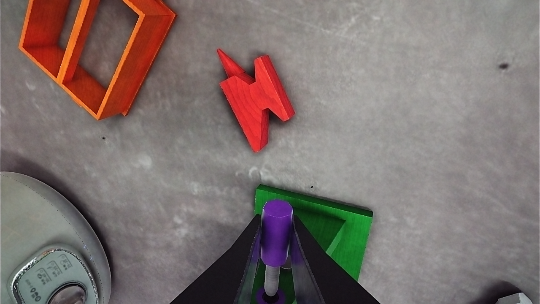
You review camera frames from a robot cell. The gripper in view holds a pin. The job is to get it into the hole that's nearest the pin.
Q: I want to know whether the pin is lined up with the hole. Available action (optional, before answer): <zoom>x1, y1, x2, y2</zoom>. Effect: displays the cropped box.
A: <zoom>220, 204, 320, 304</zoom>
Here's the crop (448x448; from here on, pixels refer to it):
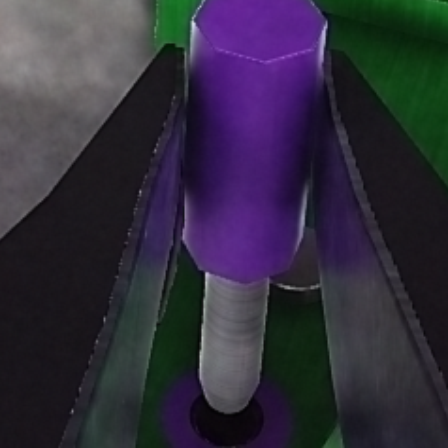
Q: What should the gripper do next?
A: Swing the pin's back end 6 deg farther from the camera, pivoting on its leading end. Move the pin 3 mm farther from the camera. Then guide it straight in.
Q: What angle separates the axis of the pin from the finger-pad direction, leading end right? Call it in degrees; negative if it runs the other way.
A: -1
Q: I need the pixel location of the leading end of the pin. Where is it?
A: (227, 395)
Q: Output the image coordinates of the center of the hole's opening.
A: (226, 417)
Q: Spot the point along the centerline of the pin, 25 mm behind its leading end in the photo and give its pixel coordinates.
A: (239, 260)
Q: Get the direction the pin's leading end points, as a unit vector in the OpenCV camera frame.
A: [-0.06, 0.87, 0.48]
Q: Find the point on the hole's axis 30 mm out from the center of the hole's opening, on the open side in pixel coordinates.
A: (239, 241)
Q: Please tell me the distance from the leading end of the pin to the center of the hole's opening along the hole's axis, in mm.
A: 7
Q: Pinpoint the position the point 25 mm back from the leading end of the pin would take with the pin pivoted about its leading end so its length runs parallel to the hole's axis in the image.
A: (238, 245)
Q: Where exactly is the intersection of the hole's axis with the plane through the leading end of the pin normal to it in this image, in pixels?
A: (229, 378)
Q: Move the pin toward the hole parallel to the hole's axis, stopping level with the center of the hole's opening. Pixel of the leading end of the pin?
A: (224, 434)
